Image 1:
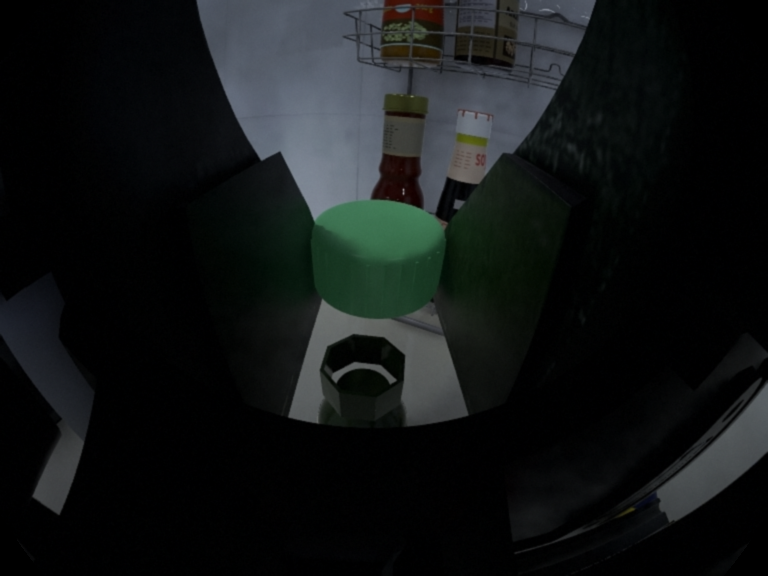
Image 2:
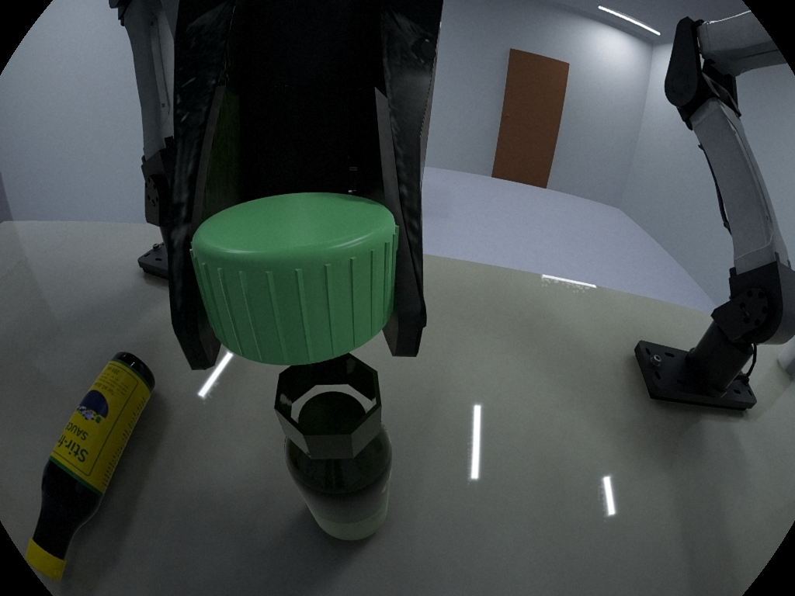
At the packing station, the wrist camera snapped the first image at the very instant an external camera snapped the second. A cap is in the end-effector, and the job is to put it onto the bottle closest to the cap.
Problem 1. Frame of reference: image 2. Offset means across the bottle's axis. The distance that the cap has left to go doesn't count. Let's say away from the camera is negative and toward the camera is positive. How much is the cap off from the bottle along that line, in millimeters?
+3 mm

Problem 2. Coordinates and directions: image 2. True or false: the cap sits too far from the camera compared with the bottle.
False

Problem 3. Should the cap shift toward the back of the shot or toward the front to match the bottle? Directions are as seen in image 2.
Toward the back

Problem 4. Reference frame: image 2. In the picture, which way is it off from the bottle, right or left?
left

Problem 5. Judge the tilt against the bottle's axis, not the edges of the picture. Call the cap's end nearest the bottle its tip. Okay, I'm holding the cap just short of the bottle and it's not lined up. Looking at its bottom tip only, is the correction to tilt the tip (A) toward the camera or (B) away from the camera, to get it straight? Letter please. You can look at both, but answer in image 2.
B

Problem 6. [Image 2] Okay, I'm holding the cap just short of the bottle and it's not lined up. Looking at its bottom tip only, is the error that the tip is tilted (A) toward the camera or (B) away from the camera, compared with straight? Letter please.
A

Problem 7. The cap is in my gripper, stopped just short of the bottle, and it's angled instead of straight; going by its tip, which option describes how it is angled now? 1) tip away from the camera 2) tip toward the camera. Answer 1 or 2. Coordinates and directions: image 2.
2
